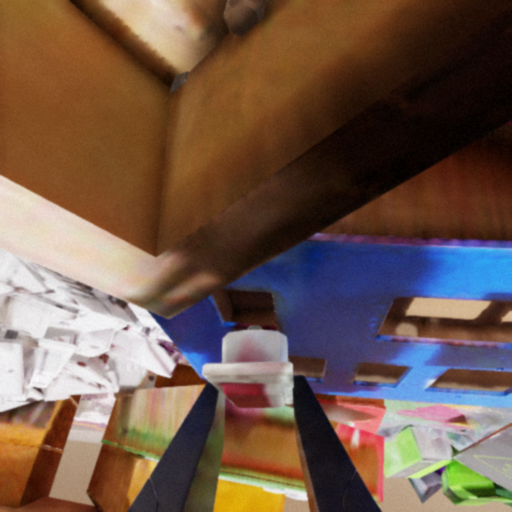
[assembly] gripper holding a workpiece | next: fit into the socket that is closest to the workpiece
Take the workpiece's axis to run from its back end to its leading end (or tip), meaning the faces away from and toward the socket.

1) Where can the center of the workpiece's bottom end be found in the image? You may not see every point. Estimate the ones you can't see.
(256, 333)
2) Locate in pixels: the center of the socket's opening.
(245, 311)
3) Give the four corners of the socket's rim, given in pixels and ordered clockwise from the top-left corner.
(206, 288), (272, 292), (277, 330), (223, 326)
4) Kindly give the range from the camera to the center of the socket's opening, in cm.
13.2 cm
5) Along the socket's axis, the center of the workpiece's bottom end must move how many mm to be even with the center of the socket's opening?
5.6 mm
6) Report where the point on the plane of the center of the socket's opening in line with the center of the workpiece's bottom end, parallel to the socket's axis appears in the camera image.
(258, 317)
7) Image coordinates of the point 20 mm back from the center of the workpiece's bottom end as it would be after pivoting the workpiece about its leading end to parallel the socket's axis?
(249, 395)
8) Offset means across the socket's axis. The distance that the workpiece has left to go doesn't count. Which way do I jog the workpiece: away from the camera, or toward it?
toward
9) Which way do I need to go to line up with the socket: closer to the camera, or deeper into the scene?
Closer to the camera.
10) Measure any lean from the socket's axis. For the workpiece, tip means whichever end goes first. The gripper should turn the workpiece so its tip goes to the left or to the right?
So the tip goes to the right.
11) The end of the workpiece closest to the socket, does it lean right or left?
It leans left.
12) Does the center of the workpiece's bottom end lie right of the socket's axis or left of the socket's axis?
Right
